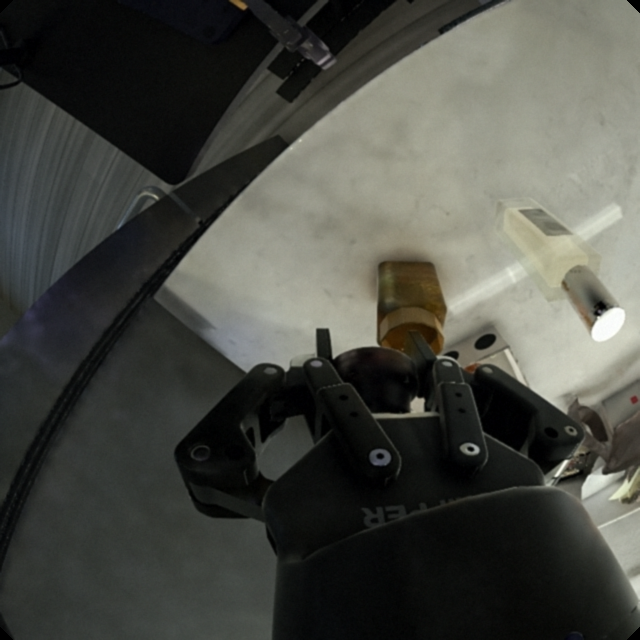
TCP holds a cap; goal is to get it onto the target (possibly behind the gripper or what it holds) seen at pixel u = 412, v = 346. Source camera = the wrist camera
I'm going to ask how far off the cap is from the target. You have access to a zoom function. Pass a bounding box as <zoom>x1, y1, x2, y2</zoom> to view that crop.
<zoom>220, 250, 440, 470</zoom>
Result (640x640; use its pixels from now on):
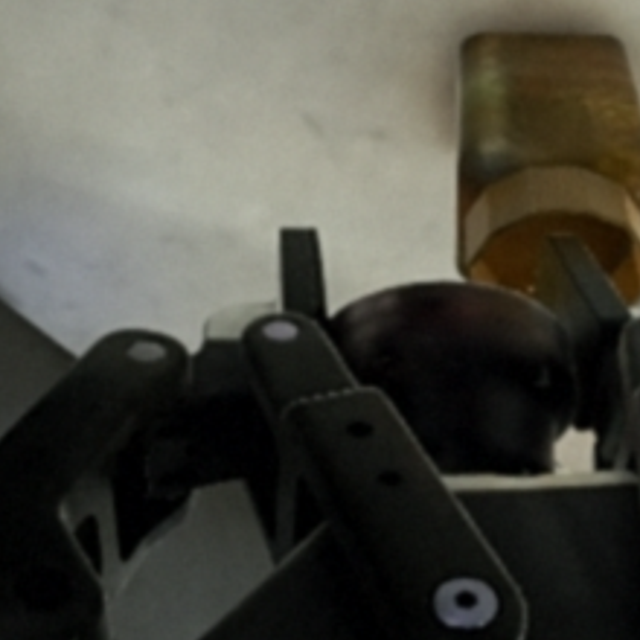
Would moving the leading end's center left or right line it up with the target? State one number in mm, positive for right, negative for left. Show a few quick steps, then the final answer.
Leading end at [438, 353], target at [559, 279]
Gap along the axis ≈ 26.2 mm
Pushed straight on, it lands at [440, 251]
Its miss has a component of 117.8 px left
Scale that way ≈ 4.97 px/mm
Offset = 117.8 / 4.97 = 23.7 mm
=> 23.7
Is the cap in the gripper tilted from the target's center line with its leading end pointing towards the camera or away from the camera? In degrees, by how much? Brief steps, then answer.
If it were straight, the cap would be seen about 50° from end-on
It's seen about 54° from end-on
Its back end leans 54 - 50 = 4° away from the camera, so its leading end points towards the camera
=> 4° towards
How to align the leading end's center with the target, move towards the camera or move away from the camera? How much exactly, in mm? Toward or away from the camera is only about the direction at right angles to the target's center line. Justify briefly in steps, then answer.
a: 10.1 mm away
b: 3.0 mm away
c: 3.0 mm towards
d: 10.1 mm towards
Leading end at [438, 353], target at [559, 279]
Gap along the axis ≈ 26.2 mm
Pushed straight on, it lands at [440, 251]
Its miss has a component of 36.0 px towards the camera
Scale that way ≈ 3.57 px/mm
Offset = 36.0 / 3.57 = 10.1 mm
=> a
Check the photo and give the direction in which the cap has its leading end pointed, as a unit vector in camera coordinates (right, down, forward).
[0.07, -0.69, 0.72]
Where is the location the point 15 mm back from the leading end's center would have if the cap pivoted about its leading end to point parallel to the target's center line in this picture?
[436, 422]
